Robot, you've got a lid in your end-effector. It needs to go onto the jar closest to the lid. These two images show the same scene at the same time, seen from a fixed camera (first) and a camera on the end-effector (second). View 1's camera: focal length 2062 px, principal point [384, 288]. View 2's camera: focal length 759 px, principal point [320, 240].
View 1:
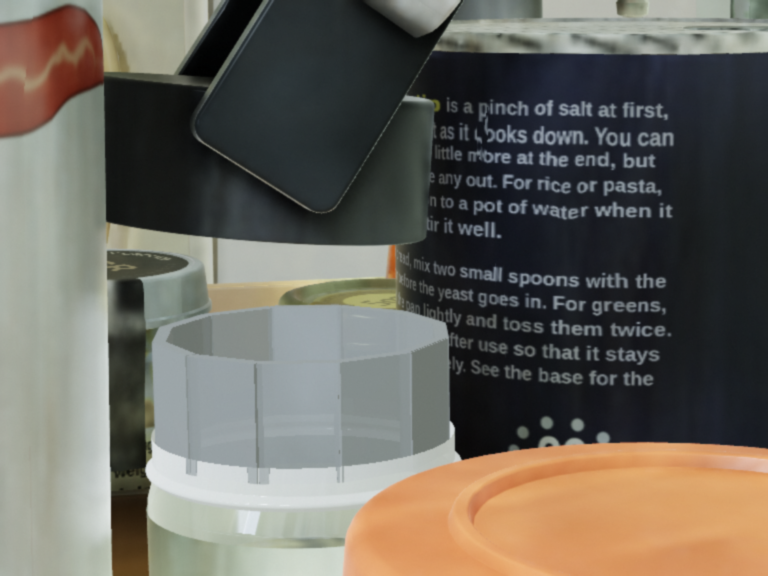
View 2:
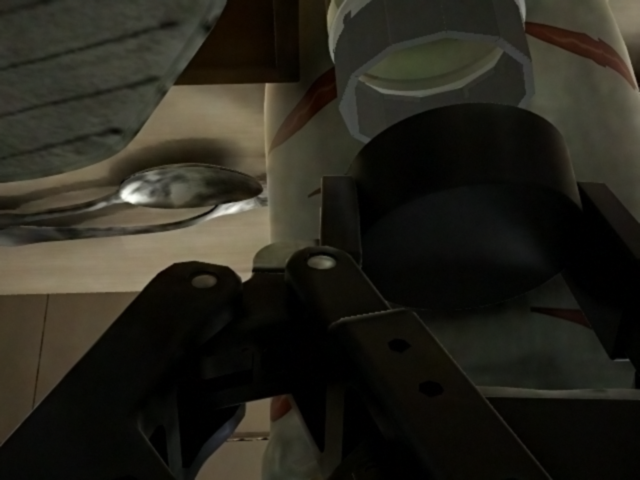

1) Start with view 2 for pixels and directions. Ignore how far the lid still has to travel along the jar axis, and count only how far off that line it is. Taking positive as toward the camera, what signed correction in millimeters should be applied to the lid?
+7.9 mm
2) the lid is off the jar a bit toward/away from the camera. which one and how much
away, 7.9 mm
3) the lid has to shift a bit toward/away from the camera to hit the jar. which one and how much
toward, 7.9 mm
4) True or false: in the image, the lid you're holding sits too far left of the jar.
False
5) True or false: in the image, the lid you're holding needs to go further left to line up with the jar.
True
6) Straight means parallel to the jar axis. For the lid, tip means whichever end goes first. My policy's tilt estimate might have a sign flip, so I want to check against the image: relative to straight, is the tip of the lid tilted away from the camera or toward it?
The tip is tilted away from the camera.
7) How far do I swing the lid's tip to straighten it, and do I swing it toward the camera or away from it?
5.8°, toward the camera
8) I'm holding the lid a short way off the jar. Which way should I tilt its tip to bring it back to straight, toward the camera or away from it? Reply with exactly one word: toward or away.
toward
